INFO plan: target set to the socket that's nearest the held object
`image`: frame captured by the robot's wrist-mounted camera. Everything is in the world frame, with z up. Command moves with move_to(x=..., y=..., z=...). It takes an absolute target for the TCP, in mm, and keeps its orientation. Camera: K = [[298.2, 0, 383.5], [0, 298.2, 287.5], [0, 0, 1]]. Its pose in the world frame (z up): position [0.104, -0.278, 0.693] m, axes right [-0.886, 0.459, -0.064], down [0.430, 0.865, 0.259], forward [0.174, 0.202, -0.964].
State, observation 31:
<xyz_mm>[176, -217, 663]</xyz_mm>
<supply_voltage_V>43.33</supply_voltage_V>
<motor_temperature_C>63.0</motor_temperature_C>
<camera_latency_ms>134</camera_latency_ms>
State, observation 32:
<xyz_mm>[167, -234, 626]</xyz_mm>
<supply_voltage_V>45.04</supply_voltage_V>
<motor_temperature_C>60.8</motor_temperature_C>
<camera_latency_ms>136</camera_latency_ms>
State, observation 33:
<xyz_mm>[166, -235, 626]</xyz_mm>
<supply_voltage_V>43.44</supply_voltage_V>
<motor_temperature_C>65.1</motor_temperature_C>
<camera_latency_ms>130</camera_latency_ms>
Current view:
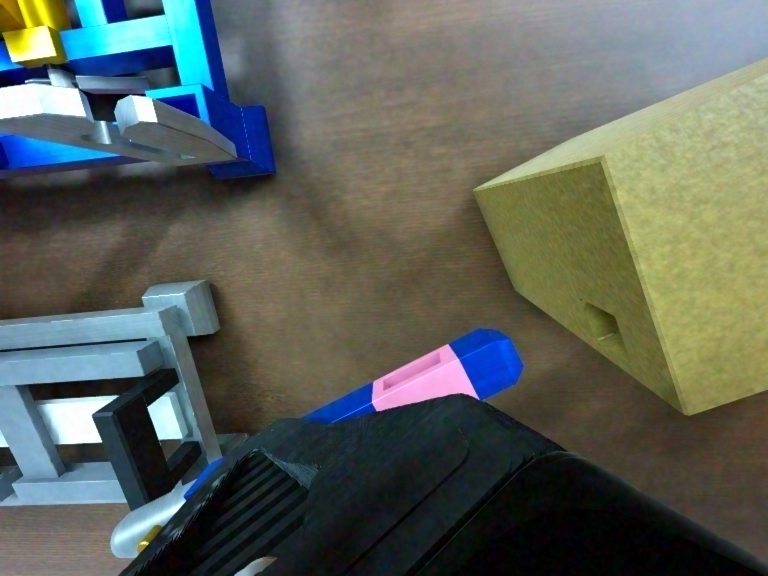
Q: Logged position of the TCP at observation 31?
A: [176, -217, 663]
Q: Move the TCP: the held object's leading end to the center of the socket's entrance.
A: move_to(x=143, y=-229, z=624)
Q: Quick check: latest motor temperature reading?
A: 65.1 C
